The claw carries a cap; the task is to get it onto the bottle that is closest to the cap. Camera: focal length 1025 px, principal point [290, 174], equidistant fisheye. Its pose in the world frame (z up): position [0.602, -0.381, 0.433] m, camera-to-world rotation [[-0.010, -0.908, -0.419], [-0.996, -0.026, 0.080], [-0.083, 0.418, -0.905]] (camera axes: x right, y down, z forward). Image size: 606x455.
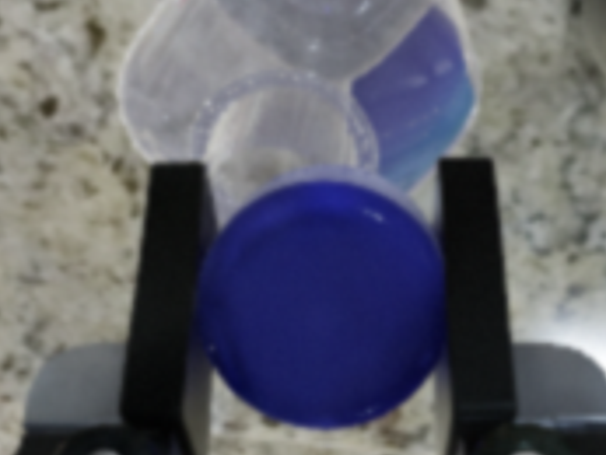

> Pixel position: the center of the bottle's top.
[269, 212]
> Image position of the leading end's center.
[328, 277]
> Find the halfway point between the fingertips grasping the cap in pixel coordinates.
[328, 203]
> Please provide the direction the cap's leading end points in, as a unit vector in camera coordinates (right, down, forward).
[0.07, -0.09, 0.99]
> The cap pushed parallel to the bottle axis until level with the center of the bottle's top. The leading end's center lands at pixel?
[334, 216]
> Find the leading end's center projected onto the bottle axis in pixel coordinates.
[256, 272]
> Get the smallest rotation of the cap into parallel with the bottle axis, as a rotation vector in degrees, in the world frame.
[-1, -19, 0]
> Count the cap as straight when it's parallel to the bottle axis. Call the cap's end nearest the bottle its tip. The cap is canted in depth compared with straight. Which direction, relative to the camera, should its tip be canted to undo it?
Toward the camera
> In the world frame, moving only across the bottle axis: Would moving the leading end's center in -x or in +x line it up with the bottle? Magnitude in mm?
+x, 0.5 mm
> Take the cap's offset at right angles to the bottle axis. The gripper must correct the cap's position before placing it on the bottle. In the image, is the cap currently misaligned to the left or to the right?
To the right
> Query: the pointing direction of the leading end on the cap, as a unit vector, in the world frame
[-0.33, 0.01, -0.94]
